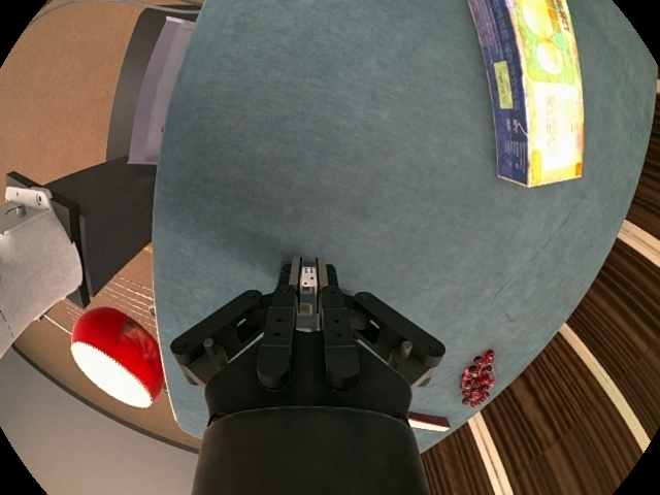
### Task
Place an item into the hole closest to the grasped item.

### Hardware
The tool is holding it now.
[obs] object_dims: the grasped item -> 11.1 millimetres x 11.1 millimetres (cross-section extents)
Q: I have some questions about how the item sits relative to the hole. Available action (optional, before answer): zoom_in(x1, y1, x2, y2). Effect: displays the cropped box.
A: zoom_in(250, 220, 360, 330)
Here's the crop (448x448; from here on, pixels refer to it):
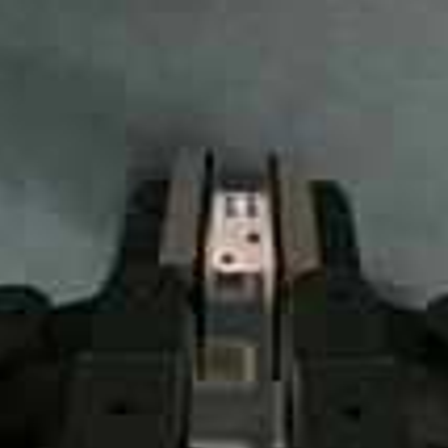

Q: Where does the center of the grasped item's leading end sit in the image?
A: (239, 257)

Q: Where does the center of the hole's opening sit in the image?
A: (216, 364)

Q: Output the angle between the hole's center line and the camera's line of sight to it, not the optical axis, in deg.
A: 49°

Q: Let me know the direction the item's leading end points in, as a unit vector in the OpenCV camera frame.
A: [-0.06, 0.90, 0.44]

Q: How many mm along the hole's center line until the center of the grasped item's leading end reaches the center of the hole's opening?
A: 20.5 mm

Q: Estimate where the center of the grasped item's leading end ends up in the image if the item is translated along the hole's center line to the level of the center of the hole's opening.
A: (237, 344)

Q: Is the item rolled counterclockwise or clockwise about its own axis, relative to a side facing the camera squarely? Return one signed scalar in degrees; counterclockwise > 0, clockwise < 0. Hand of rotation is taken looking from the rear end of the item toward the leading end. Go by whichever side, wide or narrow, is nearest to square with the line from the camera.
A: 1

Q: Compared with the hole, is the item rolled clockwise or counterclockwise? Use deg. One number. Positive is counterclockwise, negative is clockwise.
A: 2

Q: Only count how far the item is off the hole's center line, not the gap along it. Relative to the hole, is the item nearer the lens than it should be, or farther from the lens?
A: Farther

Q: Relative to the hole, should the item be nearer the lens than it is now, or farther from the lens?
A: Nearer
